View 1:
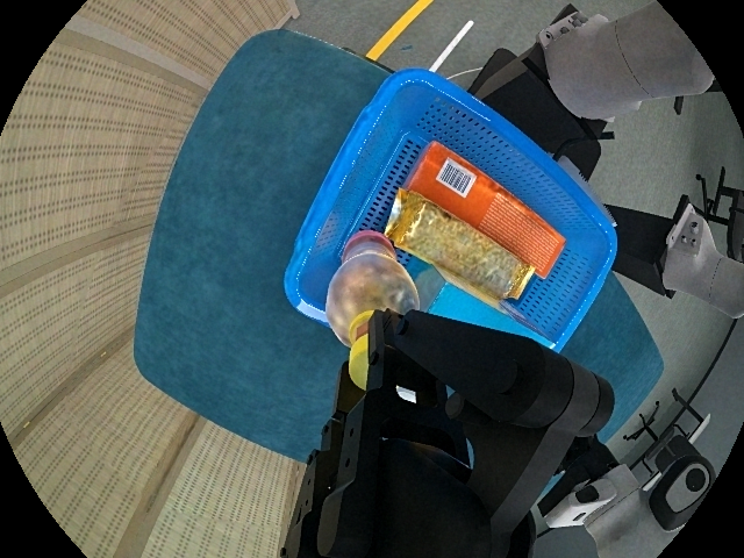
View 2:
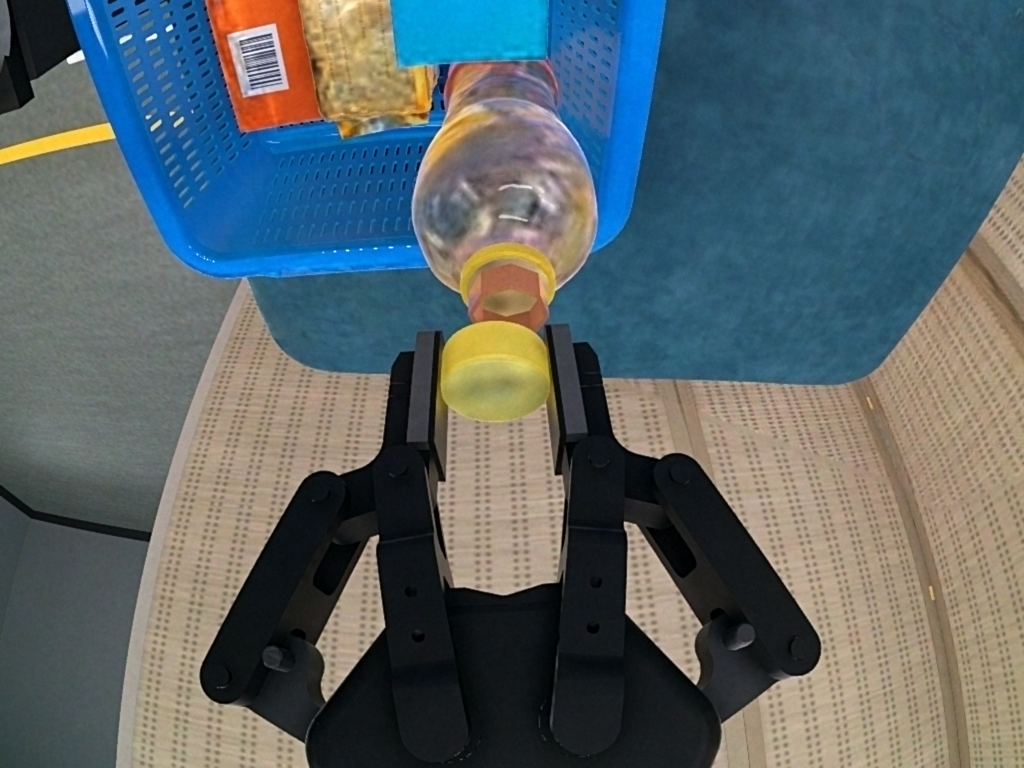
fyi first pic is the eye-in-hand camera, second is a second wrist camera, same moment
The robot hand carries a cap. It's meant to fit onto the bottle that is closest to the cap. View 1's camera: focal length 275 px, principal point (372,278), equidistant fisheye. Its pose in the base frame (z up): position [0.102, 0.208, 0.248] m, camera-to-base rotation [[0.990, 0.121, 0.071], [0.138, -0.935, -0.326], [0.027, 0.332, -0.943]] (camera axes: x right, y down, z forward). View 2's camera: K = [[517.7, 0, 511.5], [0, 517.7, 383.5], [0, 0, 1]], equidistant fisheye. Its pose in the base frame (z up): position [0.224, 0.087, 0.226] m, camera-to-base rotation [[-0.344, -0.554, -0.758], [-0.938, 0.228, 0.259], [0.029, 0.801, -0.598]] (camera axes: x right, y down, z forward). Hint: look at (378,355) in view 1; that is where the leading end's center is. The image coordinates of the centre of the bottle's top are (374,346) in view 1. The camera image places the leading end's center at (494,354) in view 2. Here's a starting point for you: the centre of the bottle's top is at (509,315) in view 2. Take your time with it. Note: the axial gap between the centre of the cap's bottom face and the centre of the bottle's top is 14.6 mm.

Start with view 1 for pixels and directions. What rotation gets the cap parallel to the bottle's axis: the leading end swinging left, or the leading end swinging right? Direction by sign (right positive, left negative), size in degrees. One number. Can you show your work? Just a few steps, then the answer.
Leading end at (378,355)
10 mm back along its center line: (379,367)
If it were straight, that would be at (379,366)
The difference has a component of 0.0 px right
At about 2.09 px/mm, that's 0.0 / 2.09 = 0.0 mm
Its back end leans asin(0.0 / 10) = 0° that way
So: 0
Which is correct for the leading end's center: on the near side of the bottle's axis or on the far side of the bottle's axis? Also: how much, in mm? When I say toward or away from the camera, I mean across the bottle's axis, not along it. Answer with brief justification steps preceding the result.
View 1: leading end at (378,355), bottle at (374,346)
View 2: leading end at (494,354), bottle at (509,315)
Let g be the gap along the axis, d the offset away from view 1's camera, and s the offset to the right in view 1
s ≈ 1.6 mm
In view 1 it looks 4.6 mm out along the axis: 0.55 g + 0.83 d - 0.01 s = 4.6
In view 2 it looks 10.9 mm out along the axis: 0.71 g - 0.36 d - 0.6 s = 10.9
Solving: g = 14.6 mm, d = -4.1 mm
So: near side, 4.1 mm
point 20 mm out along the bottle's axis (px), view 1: (376,368)
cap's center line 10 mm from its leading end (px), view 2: (495,383)
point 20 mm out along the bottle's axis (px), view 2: (510,367)
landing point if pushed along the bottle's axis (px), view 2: (494,317)
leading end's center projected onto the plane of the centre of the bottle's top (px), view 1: (377,340)
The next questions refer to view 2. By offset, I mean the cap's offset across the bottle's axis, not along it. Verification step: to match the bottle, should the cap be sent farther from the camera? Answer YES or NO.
NO
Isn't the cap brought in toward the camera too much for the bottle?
No
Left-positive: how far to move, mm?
-4.3 mm
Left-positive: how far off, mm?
4.3 mm
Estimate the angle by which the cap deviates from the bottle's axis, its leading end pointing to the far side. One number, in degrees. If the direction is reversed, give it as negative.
0
